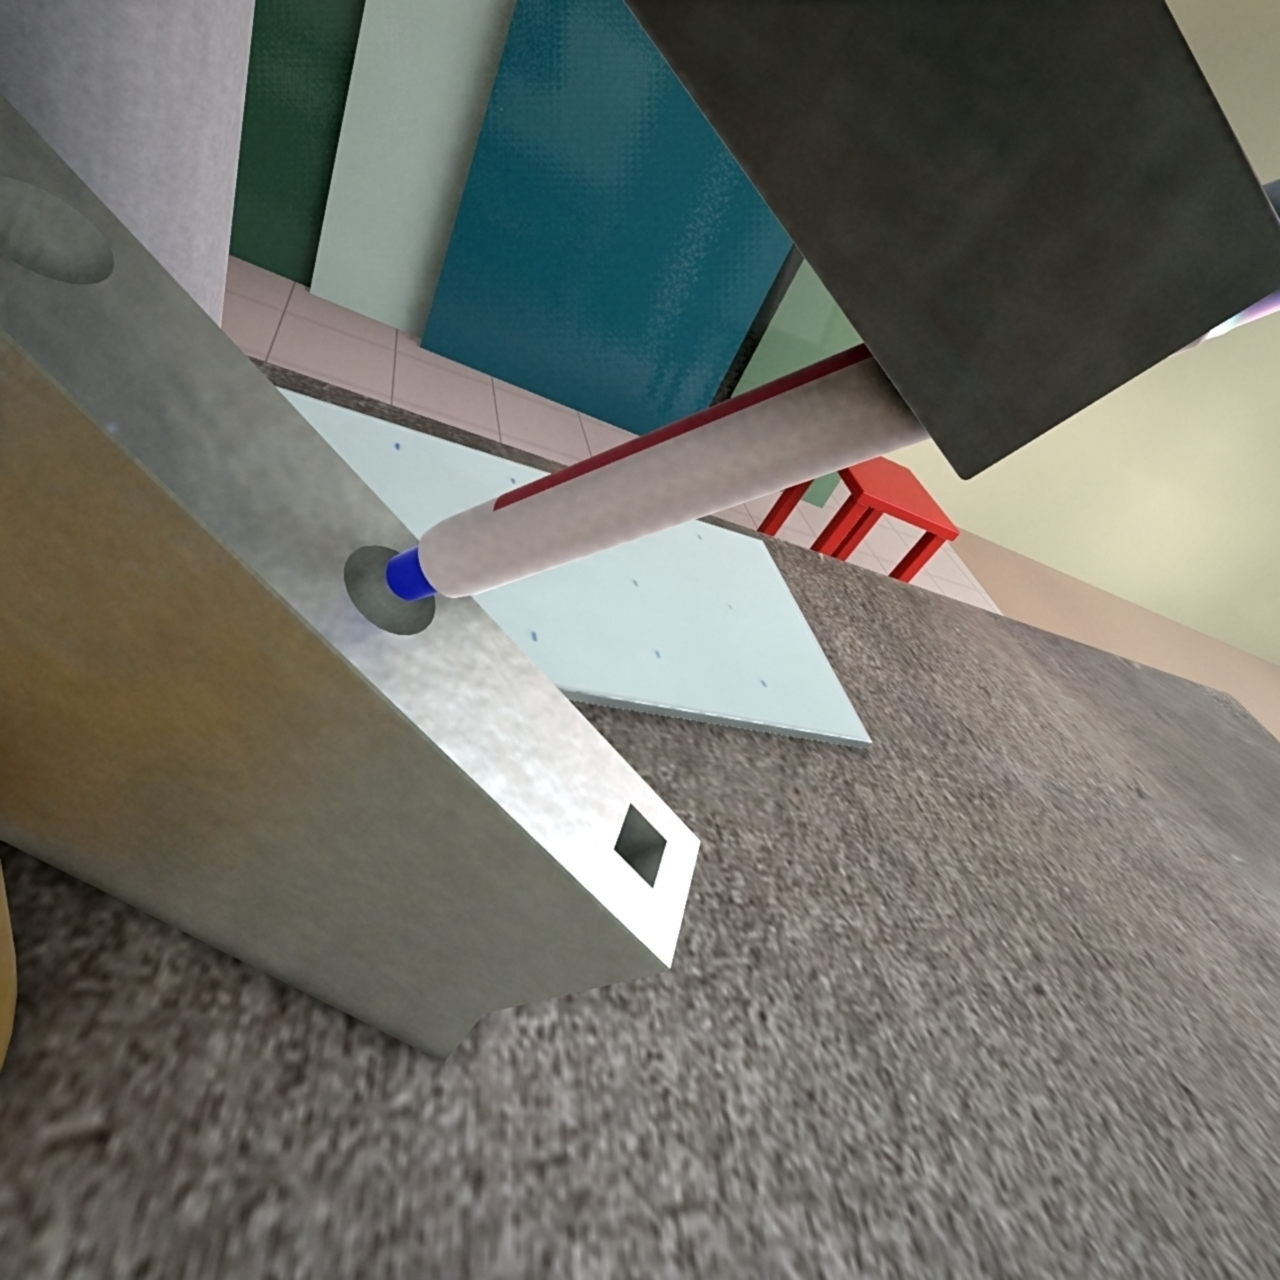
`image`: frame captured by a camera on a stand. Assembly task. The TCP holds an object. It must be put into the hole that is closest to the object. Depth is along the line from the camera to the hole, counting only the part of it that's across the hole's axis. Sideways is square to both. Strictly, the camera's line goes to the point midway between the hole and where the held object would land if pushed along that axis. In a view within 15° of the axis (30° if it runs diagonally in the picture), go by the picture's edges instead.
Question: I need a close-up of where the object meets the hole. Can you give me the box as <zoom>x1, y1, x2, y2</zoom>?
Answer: <zoom>280, 310, 640, 670</zoom>
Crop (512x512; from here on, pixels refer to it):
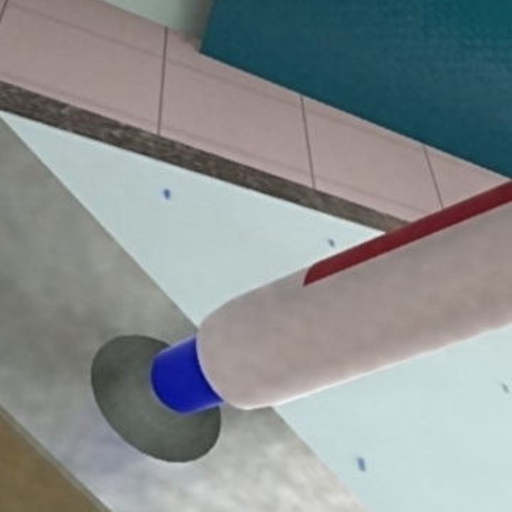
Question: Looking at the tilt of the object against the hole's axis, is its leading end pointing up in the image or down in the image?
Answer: Up
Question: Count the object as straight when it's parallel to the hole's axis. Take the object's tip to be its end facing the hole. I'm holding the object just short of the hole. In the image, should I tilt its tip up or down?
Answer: Down
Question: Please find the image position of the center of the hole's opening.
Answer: (159, 397)
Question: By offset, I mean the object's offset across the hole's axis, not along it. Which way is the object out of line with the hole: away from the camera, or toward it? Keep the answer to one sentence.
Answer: It is out of line away from the camera.
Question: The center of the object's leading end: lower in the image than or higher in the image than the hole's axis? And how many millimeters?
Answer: Higher, 0.2 mm
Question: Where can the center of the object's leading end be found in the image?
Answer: (173, 383)
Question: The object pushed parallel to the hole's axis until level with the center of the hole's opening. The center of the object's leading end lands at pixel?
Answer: (167, 388)
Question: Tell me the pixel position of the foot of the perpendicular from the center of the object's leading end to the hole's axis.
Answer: (165, 392)
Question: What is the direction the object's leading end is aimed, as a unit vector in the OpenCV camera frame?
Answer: [-0.86, 0.23, 0.46]
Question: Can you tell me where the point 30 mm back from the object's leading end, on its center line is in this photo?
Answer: (421, 288)
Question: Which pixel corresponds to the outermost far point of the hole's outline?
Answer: (197, 365)
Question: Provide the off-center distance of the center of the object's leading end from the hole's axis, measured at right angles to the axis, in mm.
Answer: 1.6 mm
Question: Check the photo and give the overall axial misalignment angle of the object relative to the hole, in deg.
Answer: 14°
